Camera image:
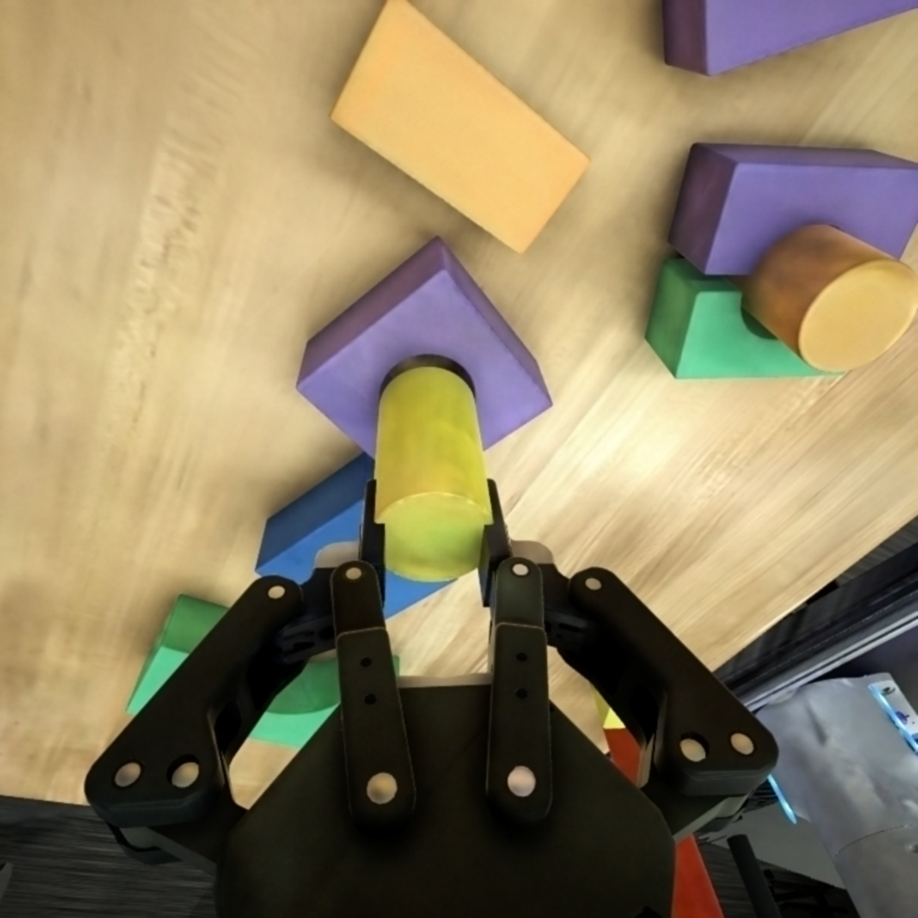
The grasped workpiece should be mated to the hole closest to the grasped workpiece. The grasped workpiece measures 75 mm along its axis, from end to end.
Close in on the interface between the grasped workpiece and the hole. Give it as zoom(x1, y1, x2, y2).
zoom(290, 250, 610, 570)
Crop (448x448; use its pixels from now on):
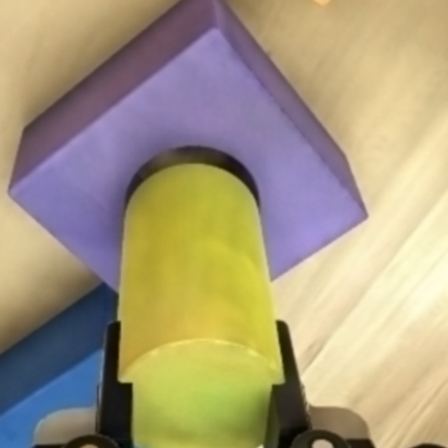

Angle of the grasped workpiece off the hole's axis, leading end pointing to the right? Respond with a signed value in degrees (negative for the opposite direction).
1

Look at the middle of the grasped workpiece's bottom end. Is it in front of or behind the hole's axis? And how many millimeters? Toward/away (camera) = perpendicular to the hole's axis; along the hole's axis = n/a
behind, 2 mm

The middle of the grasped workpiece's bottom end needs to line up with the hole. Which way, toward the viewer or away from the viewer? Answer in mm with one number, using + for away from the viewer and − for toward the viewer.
-2

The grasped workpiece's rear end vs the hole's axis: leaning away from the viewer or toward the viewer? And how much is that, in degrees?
0°
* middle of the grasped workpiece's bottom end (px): x=192, y=221
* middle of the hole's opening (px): x=192, y=206
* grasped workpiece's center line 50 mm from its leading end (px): x=197, y=334
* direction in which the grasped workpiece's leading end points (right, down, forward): [-0.07, -0.61, 0.79]
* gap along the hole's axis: 5 mm
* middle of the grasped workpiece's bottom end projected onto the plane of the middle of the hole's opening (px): x=191, y=211
